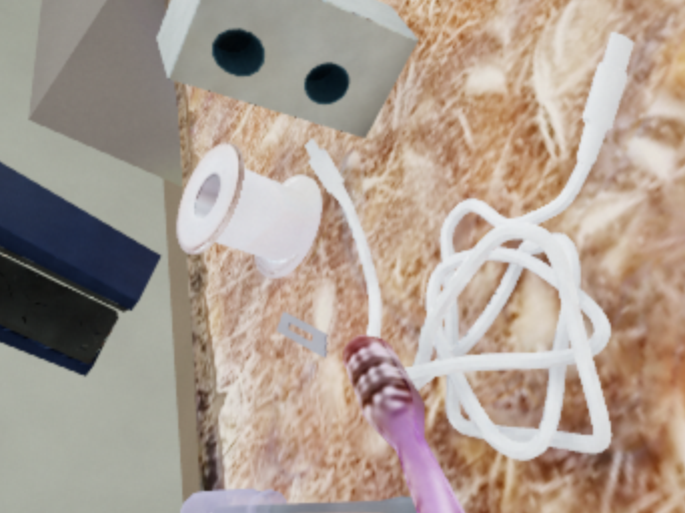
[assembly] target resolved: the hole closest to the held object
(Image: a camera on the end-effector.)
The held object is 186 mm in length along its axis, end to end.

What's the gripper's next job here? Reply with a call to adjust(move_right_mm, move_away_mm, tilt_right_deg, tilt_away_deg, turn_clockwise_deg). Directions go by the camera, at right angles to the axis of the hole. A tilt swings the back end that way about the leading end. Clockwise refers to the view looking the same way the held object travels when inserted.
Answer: adjust(0.4, -3.8, 0, 14, 0)
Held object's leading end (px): (364, 345)
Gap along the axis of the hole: 155.3 mm
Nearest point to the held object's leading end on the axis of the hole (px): (362, 336)
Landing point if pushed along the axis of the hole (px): (241, 62)
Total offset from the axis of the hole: 3.8 mm
